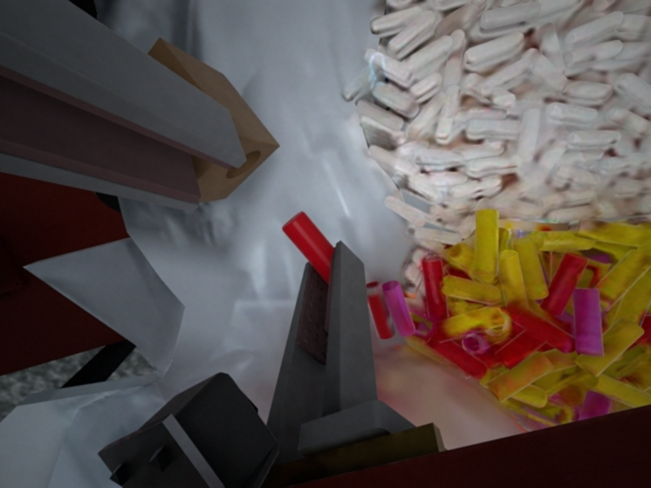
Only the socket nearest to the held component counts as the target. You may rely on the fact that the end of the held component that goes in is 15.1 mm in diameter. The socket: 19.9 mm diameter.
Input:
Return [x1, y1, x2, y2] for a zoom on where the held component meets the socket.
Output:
[210, 100, 380, 270]
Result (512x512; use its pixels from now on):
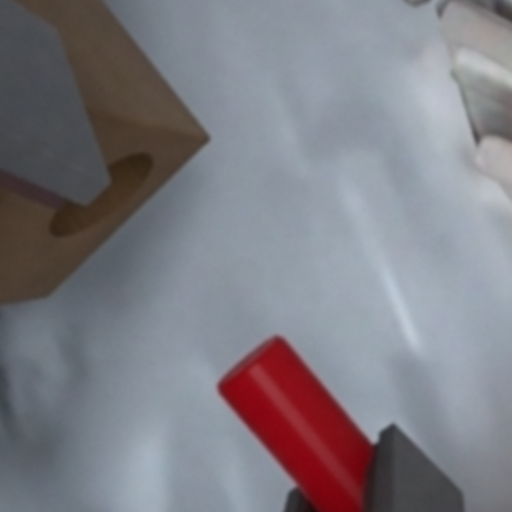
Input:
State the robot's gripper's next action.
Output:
Swing the held component's rear end 10.9 degrees to the near side, pivoting on its leading end. Shift the held component 1.7 mm left and 11.5 mm to the near side. Then guide it straight in.
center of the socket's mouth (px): (102, 196)
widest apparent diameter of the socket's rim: 128 px
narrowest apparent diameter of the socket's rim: 41 px
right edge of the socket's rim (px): (152, 156)
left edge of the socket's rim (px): (51, 235)
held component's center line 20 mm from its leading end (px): (320, 446)
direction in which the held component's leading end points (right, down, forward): [-0.62, -0.75, -0.24]
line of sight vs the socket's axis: 72.3 degrees
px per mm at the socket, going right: 6.4
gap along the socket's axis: 33.2 mm
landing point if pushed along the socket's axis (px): (124, 206)
